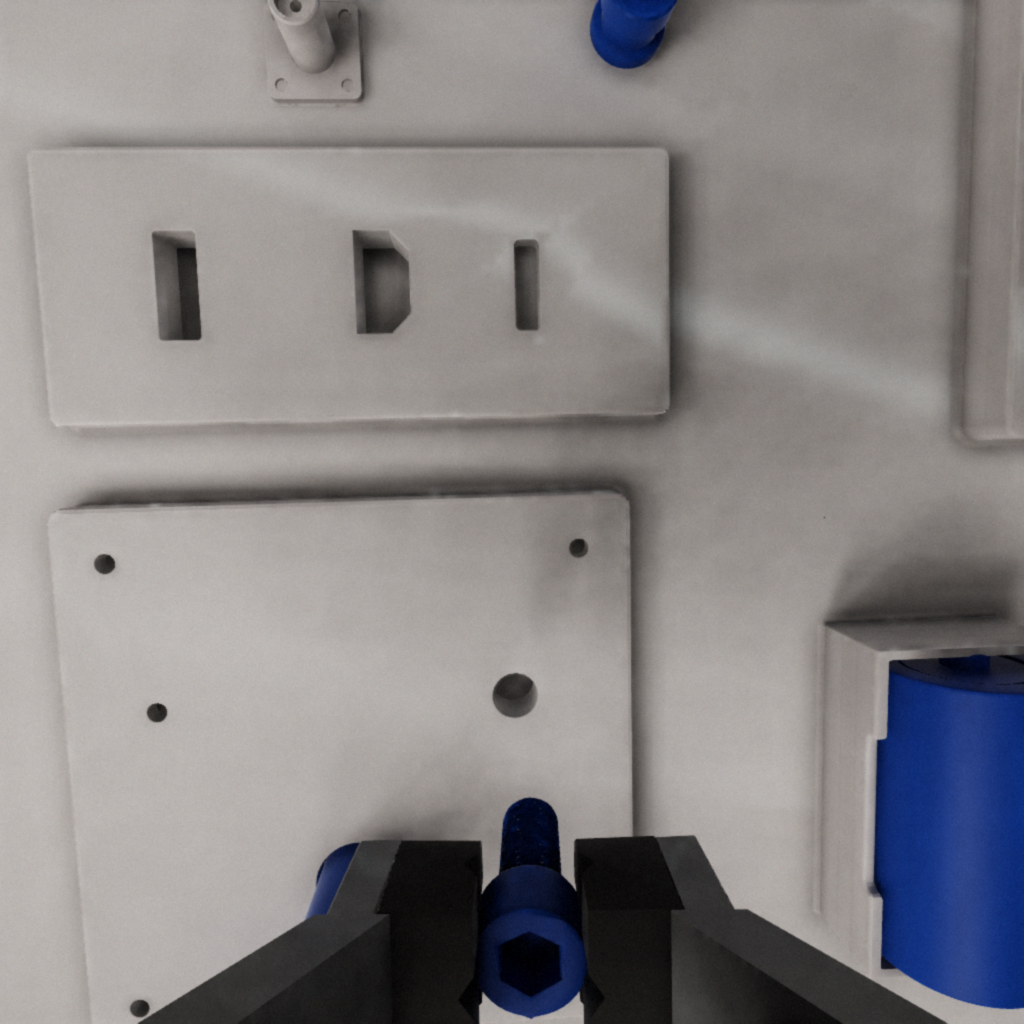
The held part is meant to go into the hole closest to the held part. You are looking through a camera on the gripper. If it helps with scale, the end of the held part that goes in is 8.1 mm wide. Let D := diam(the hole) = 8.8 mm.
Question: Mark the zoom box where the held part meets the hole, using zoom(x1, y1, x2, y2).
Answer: zoom(340, 550, 810, 1020)
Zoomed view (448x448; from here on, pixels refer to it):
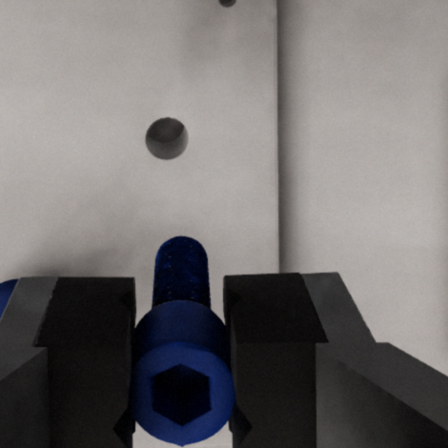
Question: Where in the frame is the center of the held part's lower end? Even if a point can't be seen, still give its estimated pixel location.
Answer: (181, 258)
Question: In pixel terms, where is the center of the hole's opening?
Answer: (167, 138)
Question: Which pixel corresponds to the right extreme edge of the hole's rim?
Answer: (188, 135)
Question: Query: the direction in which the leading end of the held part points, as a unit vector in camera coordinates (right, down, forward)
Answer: [0.03, -0.09, 1.00]
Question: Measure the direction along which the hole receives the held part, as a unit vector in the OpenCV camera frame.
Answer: [-0.06, -0.09, 0.99]
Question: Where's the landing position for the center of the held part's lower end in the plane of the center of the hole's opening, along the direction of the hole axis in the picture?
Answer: (167, 168)
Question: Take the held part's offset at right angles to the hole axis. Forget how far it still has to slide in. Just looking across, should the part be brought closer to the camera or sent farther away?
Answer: closer
